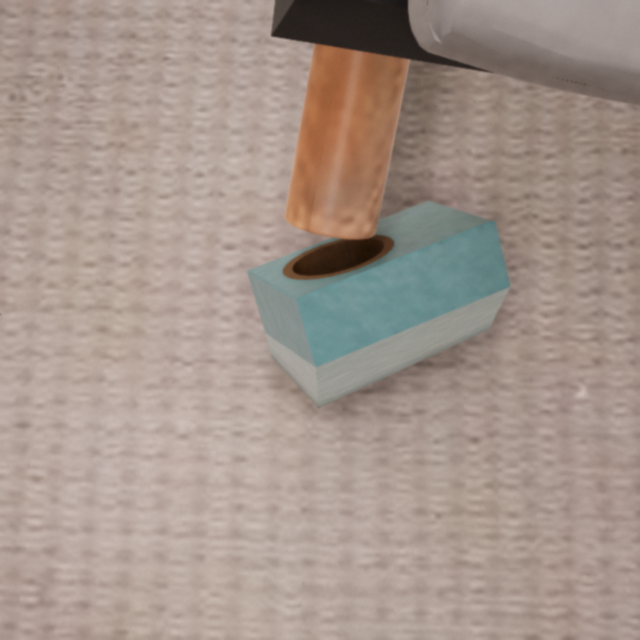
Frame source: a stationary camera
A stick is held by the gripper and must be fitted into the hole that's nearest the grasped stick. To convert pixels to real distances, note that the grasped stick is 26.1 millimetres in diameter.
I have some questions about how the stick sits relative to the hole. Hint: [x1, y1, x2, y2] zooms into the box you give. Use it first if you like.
[160, 20, 450, 310]
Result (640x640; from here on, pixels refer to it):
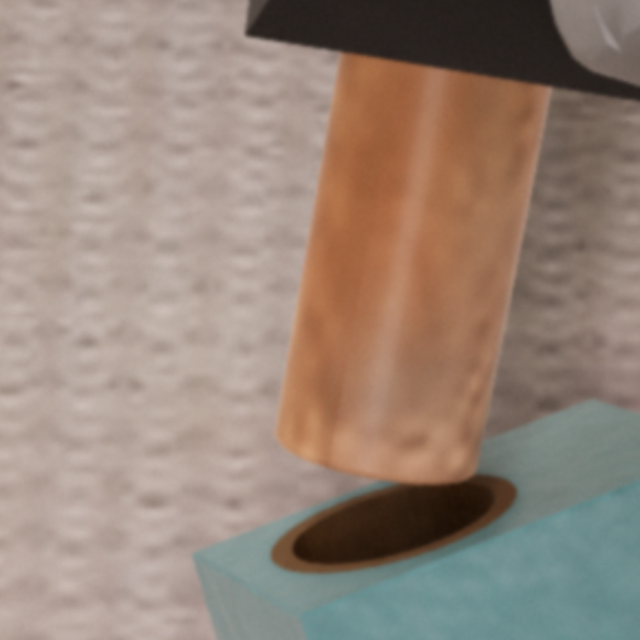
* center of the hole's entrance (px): (393, 522)
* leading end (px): (374, 455)
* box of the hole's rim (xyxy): [292, 482, 494, 564]
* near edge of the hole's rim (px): (401, 553)
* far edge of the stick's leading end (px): (367, 430)
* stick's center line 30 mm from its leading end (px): (417, 223)
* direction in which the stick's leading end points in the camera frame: [-0.17, 0.94, 0.30]
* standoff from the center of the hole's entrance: 9.1 mm
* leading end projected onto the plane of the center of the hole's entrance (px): (393, 521)
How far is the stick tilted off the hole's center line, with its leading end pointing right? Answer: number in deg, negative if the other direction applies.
-25.2
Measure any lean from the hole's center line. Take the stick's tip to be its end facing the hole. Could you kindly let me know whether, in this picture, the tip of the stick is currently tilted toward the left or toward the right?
The tip is tilted toward the left.
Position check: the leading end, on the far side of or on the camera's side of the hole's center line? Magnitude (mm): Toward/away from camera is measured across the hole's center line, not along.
far side, 0.4 mm
